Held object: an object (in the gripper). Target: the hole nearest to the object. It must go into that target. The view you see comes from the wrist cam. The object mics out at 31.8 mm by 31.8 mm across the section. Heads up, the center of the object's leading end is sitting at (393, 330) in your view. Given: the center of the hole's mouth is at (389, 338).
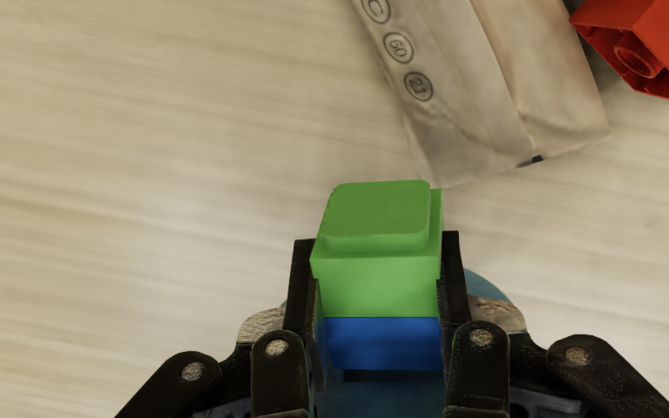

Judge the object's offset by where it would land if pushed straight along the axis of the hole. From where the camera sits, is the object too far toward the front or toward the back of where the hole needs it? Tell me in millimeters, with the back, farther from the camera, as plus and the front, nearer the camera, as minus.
-1.6 mm
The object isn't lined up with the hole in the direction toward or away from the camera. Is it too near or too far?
Too near
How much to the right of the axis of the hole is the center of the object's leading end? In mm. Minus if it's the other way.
1.6
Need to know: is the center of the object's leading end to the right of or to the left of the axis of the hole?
right
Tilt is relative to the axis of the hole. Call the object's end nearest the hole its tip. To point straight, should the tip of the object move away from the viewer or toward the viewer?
away
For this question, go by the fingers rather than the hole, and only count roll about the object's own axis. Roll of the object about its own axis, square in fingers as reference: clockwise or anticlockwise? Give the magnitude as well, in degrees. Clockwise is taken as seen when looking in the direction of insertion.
clockwise, 6°
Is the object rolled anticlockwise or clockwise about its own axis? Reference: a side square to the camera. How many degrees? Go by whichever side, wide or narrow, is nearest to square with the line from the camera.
clockwise, 10°
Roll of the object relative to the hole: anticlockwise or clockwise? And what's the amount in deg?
clockwise, 4°
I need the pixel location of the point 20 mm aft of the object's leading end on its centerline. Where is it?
(386, 276)
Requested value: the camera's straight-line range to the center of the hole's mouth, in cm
20.1 cm
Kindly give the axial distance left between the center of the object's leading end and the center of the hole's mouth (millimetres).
4.9 mm
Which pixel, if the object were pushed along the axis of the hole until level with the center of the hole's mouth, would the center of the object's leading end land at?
(395, 342)
